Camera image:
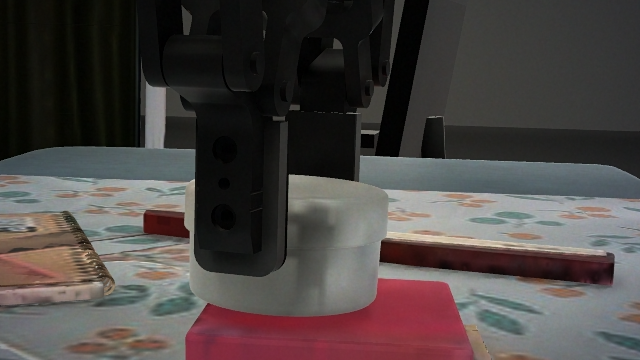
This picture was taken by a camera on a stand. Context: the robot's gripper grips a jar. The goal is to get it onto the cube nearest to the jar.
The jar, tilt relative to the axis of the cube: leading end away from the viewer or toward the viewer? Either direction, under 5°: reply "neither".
neither

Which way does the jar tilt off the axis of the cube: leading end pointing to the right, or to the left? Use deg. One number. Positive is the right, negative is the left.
-1

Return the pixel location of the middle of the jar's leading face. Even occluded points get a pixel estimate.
[282, 293]

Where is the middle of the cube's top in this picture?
[334, 304]

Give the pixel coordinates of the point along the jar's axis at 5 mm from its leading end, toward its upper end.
[283, 275]

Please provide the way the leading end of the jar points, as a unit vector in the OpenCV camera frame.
[-0.05, 0.99, 0.13]

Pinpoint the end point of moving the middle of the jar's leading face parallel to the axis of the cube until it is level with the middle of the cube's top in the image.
[282, 305]

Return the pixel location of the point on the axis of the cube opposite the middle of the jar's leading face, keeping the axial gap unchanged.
[335, 292]

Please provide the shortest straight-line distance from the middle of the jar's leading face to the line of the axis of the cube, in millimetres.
14.9 mm
